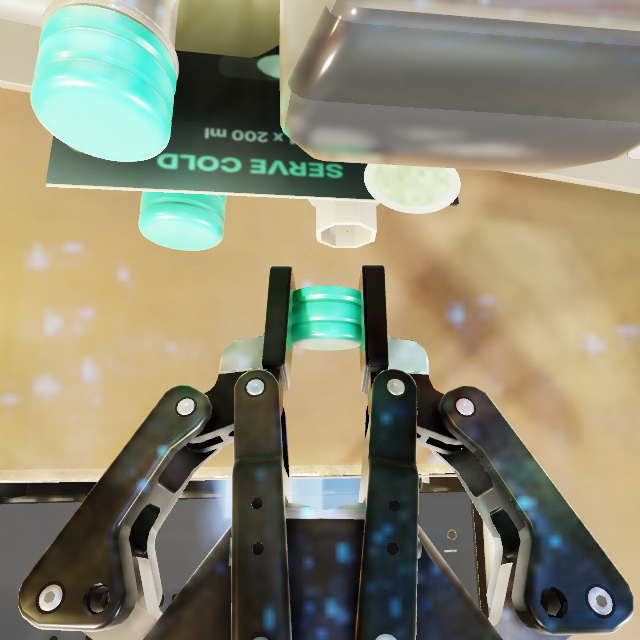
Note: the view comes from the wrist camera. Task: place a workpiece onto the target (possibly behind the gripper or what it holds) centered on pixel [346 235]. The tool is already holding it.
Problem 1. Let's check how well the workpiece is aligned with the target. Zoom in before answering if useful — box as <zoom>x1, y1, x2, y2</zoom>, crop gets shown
<zoom>270, 170, 440, 340</zoom>
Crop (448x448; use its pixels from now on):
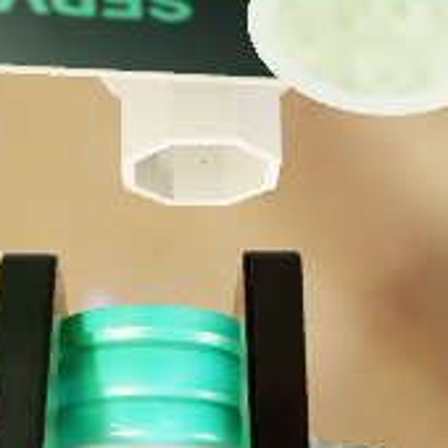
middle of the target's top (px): [200, 173]
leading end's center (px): [149, 333]
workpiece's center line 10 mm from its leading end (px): [148, 408]
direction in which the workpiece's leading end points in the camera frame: [0.01, -0.97, 0.24]
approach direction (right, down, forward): [0.01, -0.97, 0.24]
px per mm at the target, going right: 8.2
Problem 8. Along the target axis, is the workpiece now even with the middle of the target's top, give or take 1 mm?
no
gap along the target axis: 16.6 mm
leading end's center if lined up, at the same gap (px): [201, 303]
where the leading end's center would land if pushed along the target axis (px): [149, 213]
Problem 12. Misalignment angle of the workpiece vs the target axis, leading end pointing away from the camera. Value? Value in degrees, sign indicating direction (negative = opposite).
-0.5
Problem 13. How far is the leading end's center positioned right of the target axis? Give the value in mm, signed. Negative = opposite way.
-6.5
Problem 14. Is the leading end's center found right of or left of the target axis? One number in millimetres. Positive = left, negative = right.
6.5
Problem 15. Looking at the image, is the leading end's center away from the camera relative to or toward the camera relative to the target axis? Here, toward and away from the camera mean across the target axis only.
away
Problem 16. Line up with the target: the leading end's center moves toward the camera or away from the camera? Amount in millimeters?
toward, 12.1 mm
